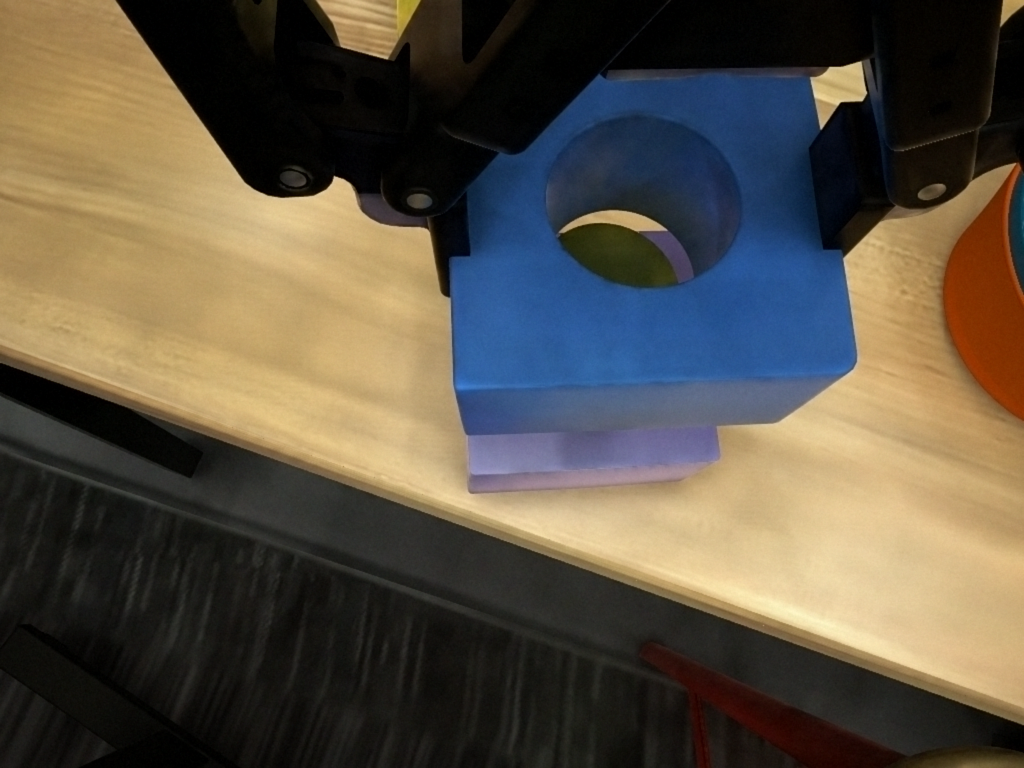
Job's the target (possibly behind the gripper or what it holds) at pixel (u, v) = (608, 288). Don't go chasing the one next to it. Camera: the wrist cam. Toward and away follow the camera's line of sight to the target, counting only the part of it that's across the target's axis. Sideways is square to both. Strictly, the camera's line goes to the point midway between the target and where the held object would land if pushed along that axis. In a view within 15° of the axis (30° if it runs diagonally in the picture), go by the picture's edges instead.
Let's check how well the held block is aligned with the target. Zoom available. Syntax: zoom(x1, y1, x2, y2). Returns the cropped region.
zoom(380, 0, 920, 540)
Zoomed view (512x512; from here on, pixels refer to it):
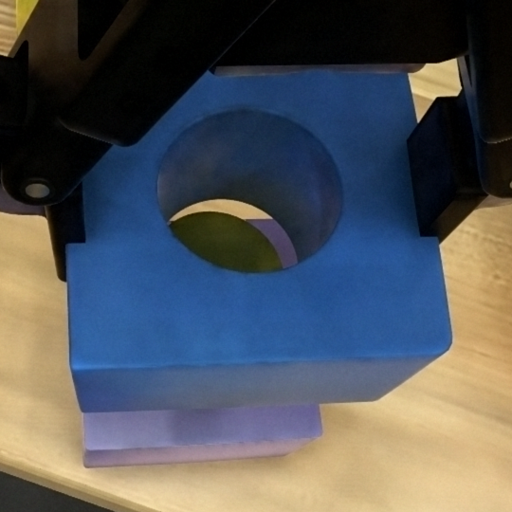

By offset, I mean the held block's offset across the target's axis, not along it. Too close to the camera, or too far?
Too close.

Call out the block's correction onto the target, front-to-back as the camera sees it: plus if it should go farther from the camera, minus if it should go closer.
+1.7 mm

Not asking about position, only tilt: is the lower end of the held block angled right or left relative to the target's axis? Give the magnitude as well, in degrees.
right, 4 degrees

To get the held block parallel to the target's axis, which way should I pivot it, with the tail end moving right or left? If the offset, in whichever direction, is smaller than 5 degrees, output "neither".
neither

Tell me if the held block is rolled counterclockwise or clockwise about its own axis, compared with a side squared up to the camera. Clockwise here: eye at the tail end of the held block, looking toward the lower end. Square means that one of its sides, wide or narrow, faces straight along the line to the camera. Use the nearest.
counterclockwise

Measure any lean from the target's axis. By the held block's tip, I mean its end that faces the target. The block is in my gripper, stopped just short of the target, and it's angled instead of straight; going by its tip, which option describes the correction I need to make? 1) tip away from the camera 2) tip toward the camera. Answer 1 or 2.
2

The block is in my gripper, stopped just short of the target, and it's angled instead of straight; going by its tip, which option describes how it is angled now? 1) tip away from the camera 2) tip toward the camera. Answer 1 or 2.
1

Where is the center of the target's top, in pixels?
[217, 273]

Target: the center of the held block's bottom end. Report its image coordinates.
[222, 264]

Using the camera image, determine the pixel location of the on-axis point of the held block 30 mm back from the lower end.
[242, 206]

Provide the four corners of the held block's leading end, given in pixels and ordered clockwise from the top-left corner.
[72, 142], [347, 133], [389, 401], [79, 414]

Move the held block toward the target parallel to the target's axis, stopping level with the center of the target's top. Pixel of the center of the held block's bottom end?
[215, 278]

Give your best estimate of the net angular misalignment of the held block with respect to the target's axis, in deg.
4 degrees
